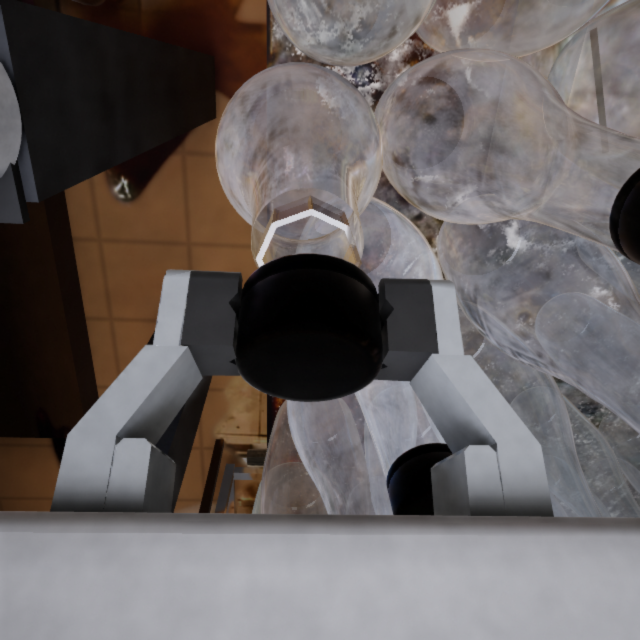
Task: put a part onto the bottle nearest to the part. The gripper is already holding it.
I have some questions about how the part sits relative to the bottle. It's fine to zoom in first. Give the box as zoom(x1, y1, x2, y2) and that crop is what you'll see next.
zoom(170, 140, 440, 410)
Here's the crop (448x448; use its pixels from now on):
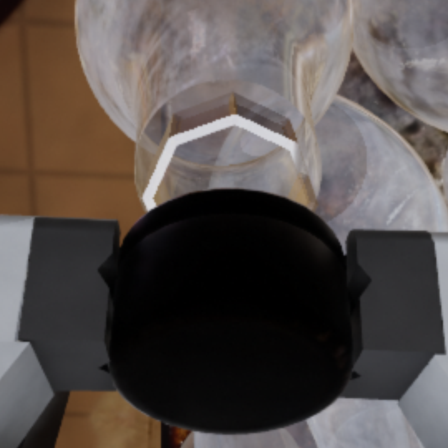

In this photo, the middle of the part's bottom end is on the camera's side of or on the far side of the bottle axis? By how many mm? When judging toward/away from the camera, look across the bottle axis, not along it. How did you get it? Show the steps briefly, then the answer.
Leading end at (231, 268), bottle at (230, 201)
Gap along the axis ≈ 9.5 mm
Pushed straight on, it lands at (229, 241)
Its miss has a component of 39.9 px away from the camera
Scale that way ≈ 6.6 px/mm
Offset = 39.9 / 6.6 = 6.0 mm
So: 6.0 mm to the far side

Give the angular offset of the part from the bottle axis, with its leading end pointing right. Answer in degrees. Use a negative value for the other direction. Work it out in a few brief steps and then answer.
Leading end at (231, 268)
10 mm back along its center line: (231, 328)
If it were straight, that would be at (233, 301)
The difference has a component of 3.8 px left
At about 8.05 px/mm, that's 3.8 / 8.05 = 0.5 mm
Its tail end leans asin(0.5 / 10) = 3° that way, so its leading end points right
So: 3

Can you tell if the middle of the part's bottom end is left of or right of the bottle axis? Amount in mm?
0.5 mm left

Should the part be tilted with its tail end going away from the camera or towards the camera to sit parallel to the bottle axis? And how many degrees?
26° towards

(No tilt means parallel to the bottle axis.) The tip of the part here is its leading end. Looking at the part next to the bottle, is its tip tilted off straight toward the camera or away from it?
Its tip is tilted off toward the camera.

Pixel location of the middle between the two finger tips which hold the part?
(233, 236)

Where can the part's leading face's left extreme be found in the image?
(118, 270)

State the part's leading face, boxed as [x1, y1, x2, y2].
[118, 186, 343, 333]

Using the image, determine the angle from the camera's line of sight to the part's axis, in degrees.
50

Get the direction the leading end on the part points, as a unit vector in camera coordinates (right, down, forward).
[-0.01, -0.79, 0.62]
